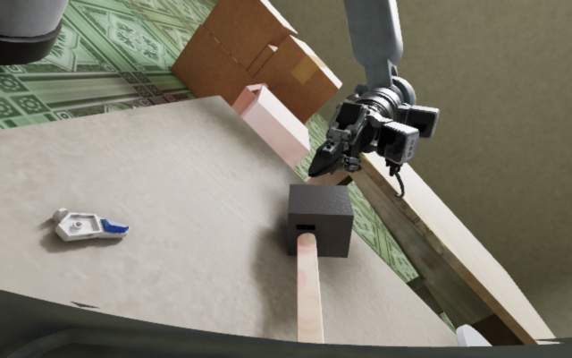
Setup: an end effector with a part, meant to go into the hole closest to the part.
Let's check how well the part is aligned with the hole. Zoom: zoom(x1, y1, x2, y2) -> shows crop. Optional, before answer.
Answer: zoom(260, 200, 360, 300)
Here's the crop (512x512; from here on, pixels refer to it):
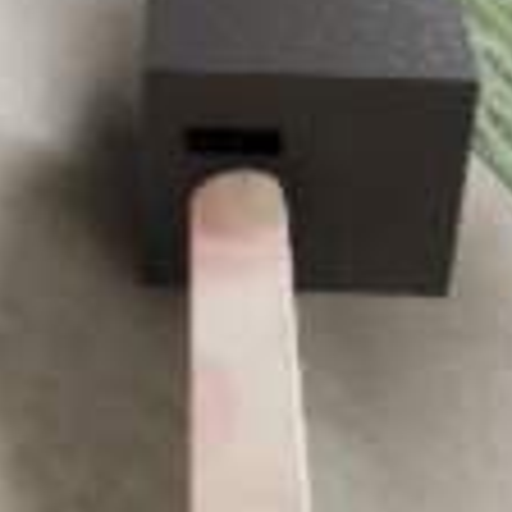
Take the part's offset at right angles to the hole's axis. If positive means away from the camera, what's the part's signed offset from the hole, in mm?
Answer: +1.7 mm
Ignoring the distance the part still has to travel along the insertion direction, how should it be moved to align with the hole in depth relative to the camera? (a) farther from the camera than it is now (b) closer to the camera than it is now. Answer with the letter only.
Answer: b
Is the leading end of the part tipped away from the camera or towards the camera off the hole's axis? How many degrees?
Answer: away, 2°
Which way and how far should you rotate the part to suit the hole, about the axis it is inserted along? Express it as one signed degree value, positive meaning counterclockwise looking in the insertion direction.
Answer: -11°
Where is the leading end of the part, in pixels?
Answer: [237, 179]
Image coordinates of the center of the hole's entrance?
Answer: [232, 141]
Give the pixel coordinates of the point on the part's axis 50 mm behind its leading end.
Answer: [245, 428]
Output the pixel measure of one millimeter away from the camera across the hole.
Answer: 4.9
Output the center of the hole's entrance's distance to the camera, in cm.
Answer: 24.6 cm
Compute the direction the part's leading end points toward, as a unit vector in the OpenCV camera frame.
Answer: [0.04, -0.47, 0.88]
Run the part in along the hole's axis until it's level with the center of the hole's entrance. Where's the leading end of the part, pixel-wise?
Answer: [236, 149]
